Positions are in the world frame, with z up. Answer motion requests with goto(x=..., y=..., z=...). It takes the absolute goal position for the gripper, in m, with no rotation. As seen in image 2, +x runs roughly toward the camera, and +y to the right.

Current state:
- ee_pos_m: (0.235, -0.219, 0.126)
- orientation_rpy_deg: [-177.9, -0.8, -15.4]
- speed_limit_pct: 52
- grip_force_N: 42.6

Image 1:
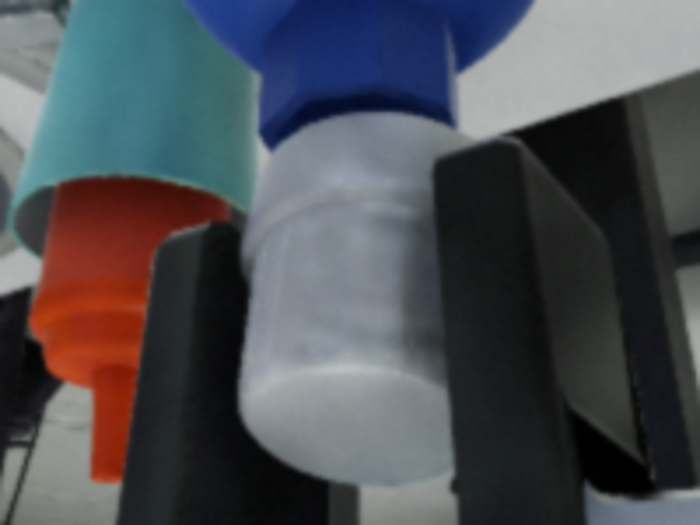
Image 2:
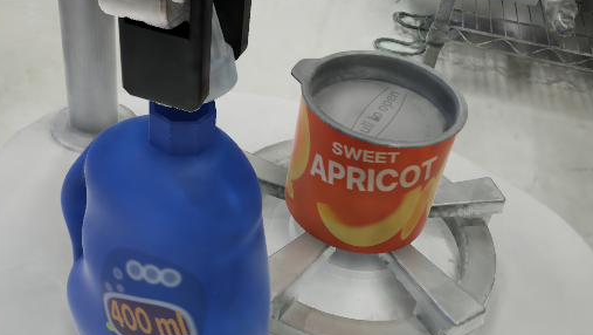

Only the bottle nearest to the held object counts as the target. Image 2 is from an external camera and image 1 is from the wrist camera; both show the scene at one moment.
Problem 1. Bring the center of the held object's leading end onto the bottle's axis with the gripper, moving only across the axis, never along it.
goto(x=0.235, y=-0.222, z=0.126)
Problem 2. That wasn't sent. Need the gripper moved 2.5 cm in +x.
goto(x=0.260, y=-0.219, z=0.126)
